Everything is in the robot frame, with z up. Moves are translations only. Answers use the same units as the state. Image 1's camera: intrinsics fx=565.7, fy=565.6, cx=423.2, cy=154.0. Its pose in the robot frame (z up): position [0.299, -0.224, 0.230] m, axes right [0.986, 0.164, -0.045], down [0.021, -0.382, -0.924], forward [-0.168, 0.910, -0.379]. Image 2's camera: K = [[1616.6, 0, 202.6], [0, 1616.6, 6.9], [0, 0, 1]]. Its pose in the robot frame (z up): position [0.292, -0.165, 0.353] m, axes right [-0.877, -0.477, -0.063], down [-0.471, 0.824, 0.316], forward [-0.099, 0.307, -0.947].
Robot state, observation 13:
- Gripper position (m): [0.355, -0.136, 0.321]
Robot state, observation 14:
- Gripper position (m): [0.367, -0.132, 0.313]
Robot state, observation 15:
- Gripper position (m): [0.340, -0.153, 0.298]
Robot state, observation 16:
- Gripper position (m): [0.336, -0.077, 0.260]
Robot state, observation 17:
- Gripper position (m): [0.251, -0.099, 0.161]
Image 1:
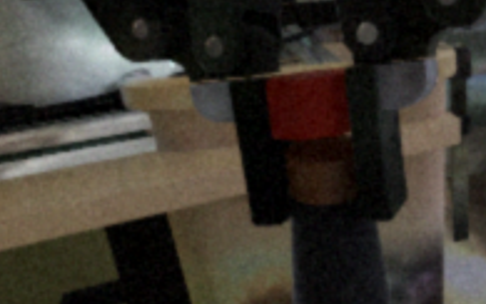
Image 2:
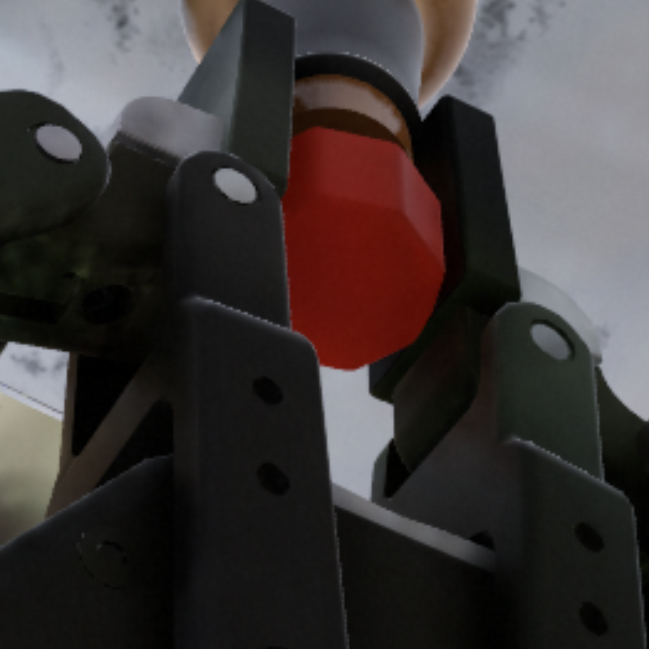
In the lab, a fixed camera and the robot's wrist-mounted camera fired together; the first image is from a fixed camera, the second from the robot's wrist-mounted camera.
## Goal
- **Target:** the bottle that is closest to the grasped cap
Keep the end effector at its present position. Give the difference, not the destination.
[0.000, 0.000, 0.000]
